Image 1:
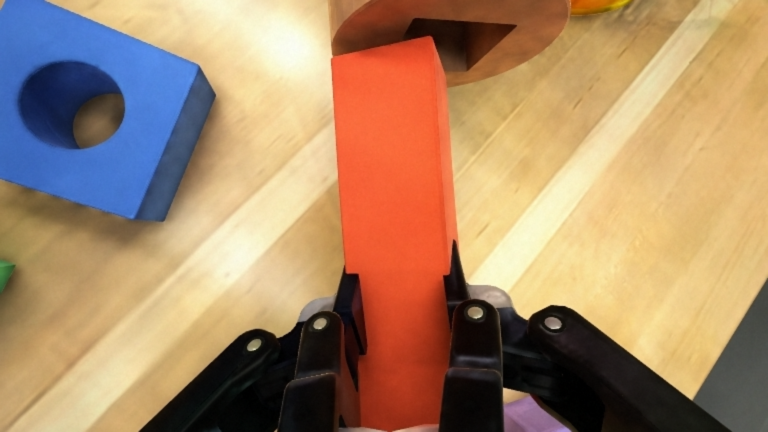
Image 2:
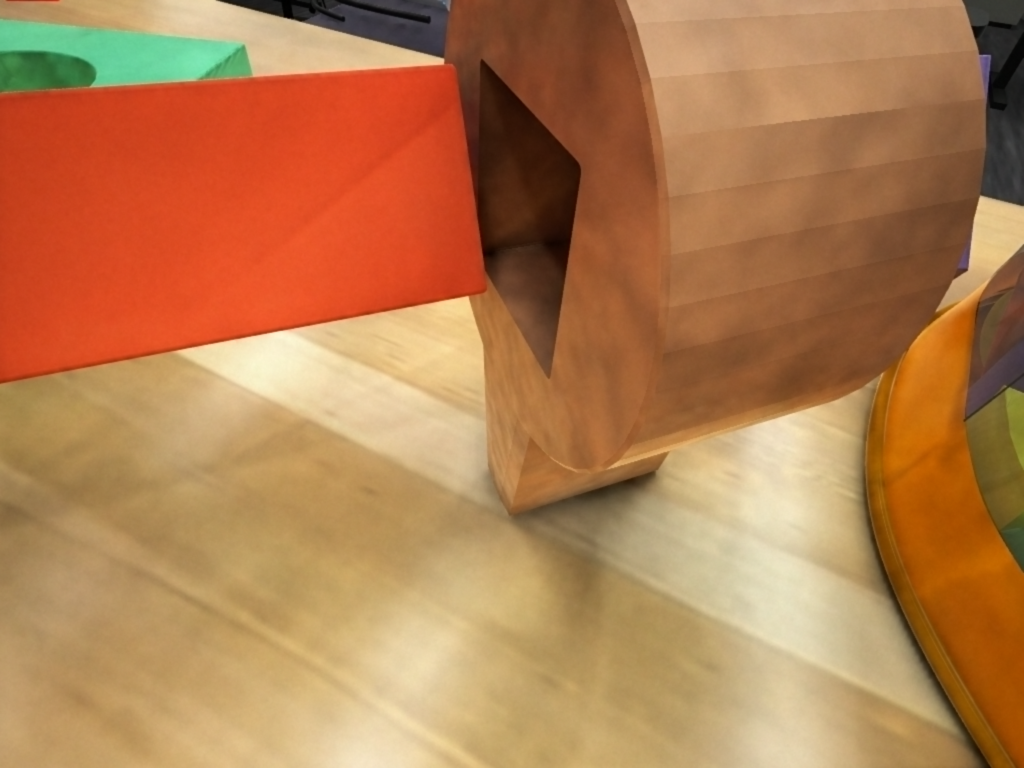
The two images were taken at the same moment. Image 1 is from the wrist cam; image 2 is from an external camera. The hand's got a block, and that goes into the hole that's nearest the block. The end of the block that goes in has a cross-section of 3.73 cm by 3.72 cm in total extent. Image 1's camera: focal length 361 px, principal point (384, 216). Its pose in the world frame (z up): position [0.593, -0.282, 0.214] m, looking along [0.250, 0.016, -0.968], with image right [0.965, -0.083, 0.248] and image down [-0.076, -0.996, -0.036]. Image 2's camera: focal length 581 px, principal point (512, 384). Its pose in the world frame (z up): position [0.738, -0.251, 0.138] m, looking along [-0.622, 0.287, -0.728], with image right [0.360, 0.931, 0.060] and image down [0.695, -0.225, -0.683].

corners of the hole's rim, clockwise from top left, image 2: (480, 56), (583, 165), (549, 382), (476, 256)
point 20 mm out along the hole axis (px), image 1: (449, 99)
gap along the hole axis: 5.8 mm
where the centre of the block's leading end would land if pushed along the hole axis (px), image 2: (476, 186)
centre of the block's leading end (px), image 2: (448, 190)
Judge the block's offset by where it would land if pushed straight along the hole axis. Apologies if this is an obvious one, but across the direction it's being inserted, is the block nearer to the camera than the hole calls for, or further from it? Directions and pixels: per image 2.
further
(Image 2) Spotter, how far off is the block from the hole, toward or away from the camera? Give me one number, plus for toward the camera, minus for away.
-19.8 mm
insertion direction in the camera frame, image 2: [0.93, -0.23, 0.29]
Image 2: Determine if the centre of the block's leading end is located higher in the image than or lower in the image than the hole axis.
higher
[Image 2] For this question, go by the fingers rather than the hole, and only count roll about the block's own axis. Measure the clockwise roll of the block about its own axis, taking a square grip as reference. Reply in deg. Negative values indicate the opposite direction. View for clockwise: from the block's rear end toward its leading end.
-7.6
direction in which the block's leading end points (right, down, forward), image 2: [0.93, -0.22, 0.28]
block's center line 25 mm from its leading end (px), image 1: (397, 130)
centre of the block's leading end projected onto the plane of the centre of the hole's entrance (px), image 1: (391, 52)
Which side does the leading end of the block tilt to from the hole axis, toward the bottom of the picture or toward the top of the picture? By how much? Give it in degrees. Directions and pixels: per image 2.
down, 0.3°
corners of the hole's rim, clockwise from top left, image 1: (413, 17), (519, 24), (466, 71), (383, 69)
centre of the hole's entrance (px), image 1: (444, 49)
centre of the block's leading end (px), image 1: (392, 66)
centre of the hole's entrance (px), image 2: (515, 222)
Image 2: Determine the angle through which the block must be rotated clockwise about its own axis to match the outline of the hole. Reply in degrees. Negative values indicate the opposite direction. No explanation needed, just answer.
+31.0
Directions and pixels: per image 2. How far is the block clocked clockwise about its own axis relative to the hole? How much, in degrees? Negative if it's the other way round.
-31.0
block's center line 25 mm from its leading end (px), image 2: (317, 206)
